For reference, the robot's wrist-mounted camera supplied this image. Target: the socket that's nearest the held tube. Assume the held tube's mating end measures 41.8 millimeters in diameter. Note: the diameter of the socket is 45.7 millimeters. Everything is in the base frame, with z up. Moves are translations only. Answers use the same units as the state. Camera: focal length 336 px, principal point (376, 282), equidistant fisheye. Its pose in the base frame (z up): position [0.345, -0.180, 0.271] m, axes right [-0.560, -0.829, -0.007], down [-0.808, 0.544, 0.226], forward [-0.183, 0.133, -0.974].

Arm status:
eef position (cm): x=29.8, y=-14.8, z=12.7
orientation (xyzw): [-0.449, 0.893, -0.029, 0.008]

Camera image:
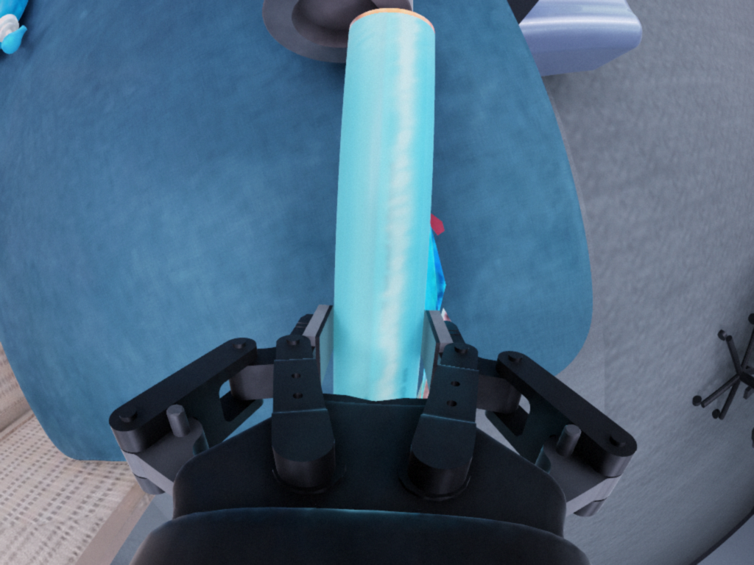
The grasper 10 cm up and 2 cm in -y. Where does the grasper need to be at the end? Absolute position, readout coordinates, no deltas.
x=29.8, y=-16.8, z=22.7

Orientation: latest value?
[-0.449, 0.893, -0.029, 0.008]

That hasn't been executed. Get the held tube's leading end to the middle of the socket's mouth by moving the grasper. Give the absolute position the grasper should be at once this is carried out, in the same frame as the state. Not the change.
x=32.0, y=-13.0, z=12.6
